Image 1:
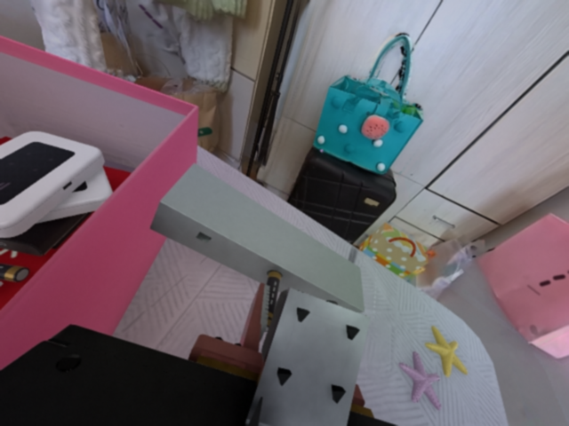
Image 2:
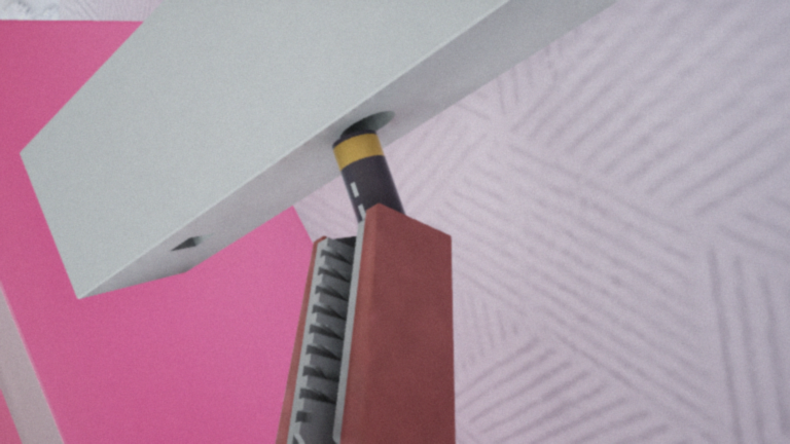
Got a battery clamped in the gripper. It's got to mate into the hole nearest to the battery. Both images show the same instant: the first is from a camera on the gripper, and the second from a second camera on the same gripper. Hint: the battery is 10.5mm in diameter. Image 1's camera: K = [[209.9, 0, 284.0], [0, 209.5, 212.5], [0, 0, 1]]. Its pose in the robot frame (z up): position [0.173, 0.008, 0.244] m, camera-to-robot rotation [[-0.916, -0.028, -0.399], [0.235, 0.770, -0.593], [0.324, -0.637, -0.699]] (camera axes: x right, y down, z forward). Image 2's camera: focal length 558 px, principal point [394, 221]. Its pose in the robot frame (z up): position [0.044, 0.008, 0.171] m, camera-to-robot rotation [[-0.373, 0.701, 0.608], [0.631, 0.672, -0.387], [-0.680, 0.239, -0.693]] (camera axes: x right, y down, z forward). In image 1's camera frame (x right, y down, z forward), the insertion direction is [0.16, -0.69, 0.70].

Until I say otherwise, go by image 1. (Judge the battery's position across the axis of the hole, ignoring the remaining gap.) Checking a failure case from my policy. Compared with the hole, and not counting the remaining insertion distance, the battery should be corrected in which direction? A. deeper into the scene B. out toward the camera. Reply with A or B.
A
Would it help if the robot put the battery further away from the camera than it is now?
Yes
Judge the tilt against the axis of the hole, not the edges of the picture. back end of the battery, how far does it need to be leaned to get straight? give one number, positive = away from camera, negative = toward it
+7°
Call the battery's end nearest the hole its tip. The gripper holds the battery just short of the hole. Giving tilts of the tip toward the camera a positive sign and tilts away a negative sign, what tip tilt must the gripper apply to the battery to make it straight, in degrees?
+7°
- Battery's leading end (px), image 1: [275, 274]
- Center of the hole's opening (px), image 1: [274, 274]
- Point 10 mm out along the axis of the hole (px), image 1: [272, 285]
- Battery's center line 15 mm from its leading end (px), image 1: [271, 290]
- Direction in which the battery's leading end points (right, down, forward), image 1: [0.15, -0.61, 0.78]
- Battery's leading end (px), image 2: [353, 139]
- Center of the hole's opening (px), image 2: [367, 126]
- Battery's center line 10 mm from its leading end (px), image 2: [368, 180]
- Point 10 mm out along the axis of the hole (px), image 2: [386, 165]
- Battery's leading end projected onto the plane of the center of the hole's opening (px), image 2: [349, 130]
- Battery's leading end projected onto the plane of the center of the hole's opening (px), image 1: [275, 271]
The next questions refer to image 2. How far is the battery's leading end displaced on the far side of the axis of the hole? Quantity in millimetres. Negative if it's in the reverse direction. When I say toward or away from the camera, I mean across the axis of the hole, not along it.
-3
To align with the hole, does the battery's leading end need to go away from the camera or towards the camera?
Away
